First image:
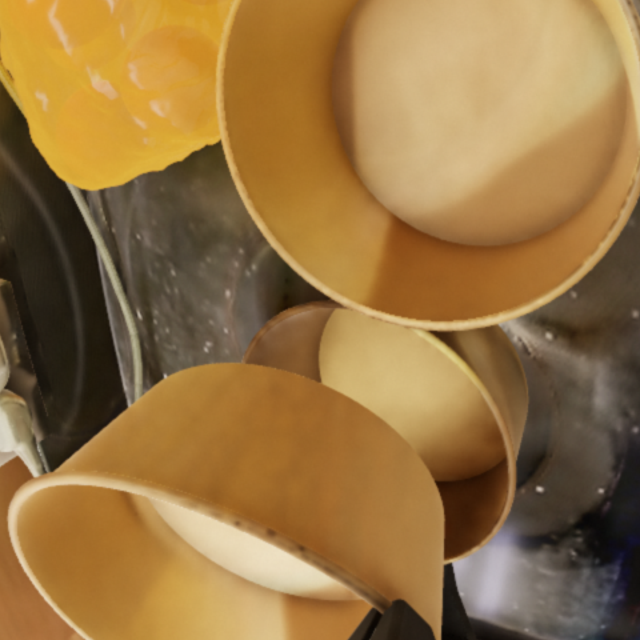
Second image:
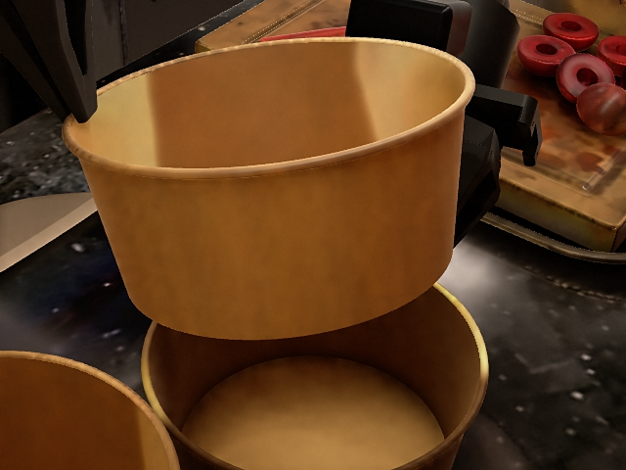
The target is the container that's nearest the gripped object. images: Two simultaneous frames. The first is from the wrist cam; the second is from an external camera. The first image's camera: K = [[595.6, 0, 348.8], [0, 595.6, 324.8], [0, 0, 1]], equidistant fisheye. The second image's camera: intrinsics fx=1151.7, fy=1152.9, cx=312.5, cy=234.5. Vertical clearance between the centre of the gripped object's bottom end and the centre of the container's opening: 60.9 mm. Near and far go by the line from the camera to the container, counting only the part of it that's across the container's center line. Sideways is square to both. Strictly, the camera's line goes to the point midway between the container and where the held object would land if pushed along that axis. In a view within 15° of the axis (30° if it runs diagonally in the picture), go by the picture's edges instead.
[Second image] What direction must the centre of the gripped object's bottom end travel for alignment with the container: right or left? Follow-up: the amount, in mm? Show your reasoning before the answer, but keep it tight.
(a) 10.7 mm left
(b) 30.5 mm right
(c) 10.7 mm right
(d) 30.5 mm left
Leading end at (289,258), container at (315,350)
Gap along the axis ≈ 60.9 mm
Pushed straight in, it lands at (288,376)
Its miss has a component of 26.5 px left
Scale that way ≈ 2.48 px/mm
Offset = 26.5 / 2.48 = 10.7 mm
=> c

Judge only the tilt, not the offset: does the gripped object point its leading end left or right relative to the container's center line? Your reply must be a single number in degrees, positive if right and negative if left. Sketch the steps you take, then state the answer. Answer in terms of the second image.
Leading end at (289,258)
50 mm back along its center line: (271,129)
If it were straight, that would be at (290,143)
The difference has a component of 19.1 px left
At about 2.91 px/mm, that's 19.1 / 2.91 = 6.6 mm
Its tail end leans asin(6.6 / 50) = 8° that way, so its leading end points right
=> 8

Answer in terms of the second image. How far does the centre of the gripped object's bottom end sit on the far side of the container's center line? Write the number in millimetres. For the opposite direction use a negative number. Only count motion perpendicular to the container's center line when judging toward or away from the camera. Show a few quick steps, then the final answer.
The second image: leading end at (289,258), container at (315,350)
The first image: leading end at (277,499), container at (361,450)
Let g be the gap along the axis, d the offset away from the second image's camera, and s the offset to the right in the second image
s ≈ -10.7 mm
In the second image it looks 33.4 mm out along the axis: 0.72 g + 0.69 d + 0.01 s = 33.4
In the first image it looks -10.5 mm across the axis (right is positive): 0.94 d - 0.35 s = -10.5
Solving: g = 61.1 mm, d = -15.2 mm
=> -15.2

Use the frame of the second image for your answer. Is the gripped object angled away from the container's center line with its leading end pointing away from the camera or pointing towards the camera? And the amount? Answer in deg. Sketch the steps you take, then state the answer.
Leading end at (289,258)
50 mm back along its center line: (271,129)
If it were straight, that would be at (290,143)
The difference has a component of 18.4 px away from the camera
At about 1.59 px/mm, that's 18.4 / 1.59 = 11.6 mm
Its tail end leans asin(11.6 / 50) = 13° that way, so its leading end points towards the camera
=> Towards, 13 degrees
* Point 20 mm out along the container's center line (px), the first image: (338,476)
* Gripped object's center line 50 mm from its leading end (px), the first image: (223,612)
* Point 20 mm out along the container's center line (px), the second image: (316,314)
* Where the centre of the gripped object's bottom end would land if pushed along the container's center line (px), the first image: (359,416)
